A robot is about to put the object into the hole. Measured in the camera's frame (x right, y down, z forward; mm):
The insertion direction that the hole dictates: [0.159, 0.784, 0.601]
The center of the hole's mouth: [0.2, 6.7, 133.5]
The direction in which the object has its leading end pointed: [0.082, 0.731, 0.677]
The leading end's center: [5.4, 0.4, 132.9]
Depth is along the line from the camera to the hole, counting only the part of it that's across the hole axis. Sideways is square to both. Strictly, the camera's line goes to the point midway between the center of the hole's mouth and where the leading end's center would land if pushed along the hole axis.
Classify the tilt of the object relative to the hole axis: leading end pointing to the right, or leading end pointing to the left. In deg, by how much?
3.8° left
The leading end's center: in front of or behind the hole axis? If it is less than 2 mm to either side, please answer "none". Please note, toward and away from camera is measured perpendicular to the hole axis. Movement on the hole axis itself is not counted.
Behind
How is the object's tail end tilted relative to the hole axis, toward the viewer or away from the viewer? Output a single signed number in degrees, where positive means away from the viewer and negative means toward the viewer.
-5.7
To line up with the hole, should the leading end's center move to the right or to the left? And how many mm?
6 mm left
